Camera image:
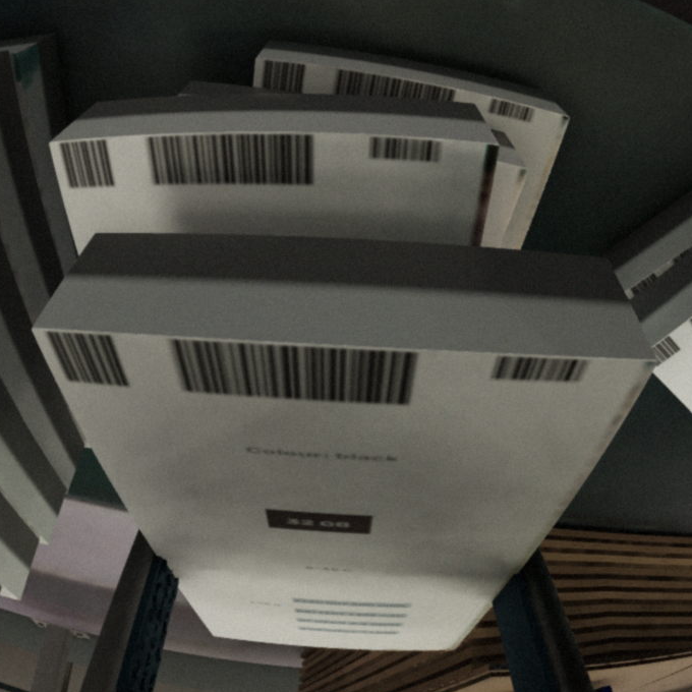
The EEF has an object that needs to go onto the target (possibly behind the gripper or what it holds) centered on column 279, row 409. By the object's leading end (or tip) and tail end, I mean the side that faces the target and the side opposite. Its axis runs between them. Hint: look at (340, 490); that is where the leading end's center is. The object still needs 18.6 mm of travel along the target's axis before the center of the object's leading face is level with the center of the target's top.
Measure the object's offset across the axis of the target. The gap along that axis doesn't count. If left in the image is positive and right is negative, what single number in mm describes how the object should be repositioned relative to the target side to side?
+17.7 mm

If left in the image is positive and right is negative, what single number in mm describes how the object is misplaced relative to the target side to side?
-17.7 mm

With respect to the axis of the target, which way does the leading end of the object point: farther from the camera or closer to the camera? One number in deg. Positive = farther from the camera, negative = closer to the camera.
-1

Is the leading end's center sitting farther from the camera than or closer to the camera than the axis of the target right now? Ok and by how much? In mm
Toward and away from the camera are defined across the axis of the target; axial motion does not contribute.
farther, 8.7 mm

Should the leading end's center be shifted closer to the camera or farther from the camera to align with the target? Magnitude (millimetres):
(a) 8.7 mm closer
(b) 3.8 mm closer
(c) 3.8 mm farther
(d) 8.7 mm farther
a

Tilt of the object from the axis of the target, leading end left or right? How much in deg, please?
right, 2 deg

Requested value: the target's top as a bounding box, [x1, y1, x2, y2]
[45, 141, 502, 538]

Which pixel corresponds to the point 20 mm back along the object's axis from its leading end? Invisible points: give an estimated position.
(335, 560)

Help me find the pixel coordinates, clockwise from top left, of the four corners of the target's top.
(45, 141), (502, 142), (408, 538), (180, 526)

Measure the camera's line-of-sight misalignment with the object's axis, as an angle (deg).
60 deg

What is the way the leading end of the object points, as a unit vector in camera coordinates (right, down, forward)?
[0.05, -0.68, 0.73]

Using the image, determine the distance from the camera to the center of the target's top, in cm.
14.6 cm

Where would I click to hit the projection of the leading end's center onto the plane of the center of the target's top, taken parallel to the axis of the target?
(341, 433)

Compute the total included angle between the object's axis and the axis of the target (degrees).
2 deg
